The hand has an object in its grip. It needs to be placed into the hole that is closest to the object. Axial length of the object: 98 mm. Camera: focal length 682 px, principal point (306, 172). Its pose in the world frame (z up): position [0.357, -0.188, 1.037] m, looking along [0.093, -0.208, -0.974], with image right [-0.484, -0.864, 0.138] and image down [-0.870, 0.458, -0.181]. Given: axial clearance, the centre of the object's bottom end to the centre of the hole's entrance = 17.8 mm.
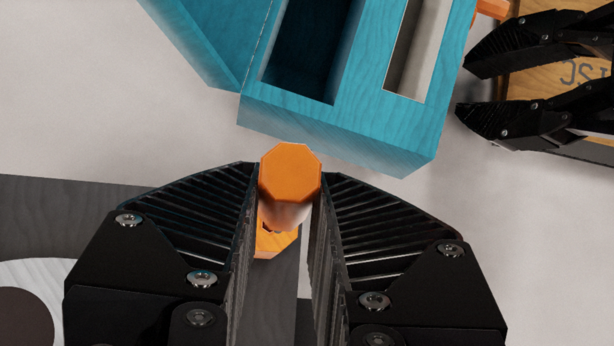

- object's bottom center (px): (277, 229)
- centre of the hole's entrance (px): (270, 223)
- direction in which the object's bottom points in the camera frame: [-0.07, 0.21, 0.97]
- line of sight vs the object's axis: 8°
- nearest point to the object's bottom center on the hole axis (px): (274, 217)
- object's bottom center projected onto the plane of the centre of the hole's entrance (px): (273, 233)
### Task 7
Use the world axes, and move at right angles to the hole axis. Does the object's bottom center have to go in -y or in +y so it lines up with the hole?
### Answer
-y
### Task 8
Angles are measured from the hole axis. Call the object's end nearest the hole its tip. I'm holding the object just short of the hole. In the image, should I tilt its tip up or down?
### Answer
Up
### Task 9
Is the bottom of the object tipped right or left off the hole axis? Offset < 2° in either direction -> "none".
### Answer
right
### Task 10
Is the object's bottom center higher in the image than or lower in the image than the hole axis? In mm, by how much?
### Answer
4.1 mm lower
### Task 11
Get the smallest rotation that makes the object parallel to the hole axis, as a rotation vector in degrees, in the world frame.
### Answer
[3, -3, 0]
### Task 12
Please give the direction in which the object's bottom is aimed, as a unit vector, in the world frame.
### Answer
[-0.06, -0.05, -1.00]
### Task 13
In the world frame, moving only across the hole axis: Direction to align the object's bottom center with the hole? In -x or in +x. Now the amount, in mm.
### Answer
4.2 mm +x
